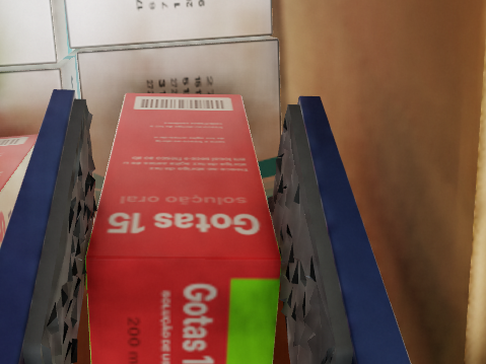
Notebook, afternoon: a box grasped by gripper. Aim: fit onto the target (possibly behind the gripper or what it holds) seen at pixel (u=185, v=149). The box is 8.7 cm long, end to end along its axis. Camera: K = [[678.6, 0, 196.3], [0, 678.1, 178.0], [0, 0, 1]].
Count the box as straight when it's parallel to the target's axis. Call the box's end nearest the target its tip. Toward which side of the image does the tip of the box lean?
Right
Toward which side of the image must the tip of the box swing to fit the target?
Left
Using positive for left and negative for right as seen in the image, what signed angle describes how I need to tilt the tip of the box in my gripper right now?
3°
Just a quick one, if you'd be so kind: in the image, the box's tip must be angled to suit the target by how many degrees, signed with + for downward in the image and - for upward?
+11°
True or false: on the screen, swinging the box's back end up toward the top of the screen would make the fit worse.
False
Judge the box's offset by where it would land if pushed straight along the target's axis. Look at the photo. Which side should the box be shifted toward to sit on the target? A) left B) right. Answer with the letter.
B
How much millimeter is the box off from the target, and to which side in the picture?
1.5 mm to the left
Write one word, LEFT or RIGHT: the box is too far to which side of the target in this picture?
LEFT
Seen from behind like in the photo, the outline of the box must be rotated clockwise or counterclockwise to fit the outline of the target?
counterclockwise
